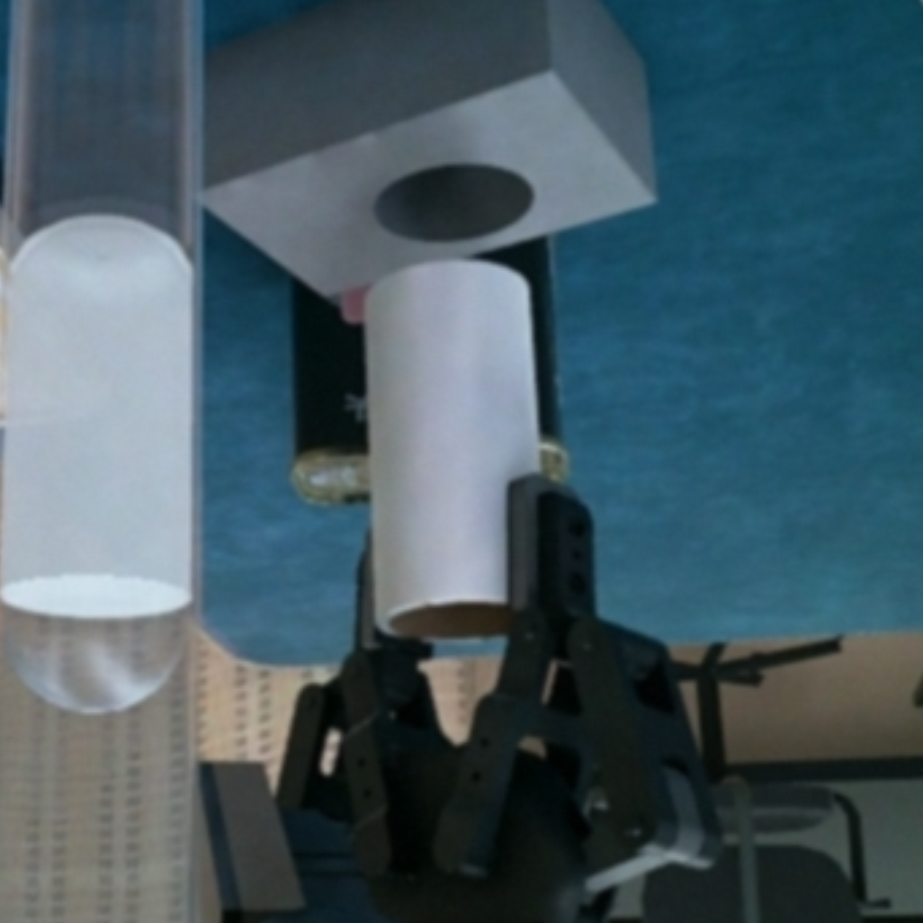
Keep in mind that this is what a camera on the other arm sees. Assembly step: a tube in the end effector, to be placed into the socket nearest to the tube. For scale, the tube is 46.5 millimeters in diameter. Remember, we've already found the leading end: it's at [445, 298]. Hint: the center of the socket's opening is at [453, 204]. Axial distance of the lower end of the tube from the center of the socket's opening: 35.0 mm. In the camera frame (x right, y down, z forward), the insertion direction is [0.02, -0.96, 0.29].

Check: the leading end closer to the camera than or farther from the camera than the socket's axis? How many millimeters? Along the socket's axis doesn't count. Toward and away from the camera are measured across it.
10 mm closer
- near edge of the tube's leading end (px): [443, 261]
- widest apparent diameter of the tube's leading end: 164 px
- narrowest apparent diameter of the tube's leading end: 71 px
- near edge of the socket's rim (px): [451, 164]
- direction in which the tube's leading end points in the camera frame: [0.02, -0.95, 0.30]
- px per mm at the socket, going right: 3.4
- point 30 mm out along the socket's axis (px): [457, 295]
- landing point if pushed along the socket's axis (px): [440, 190]
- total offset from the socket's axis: 10 mm
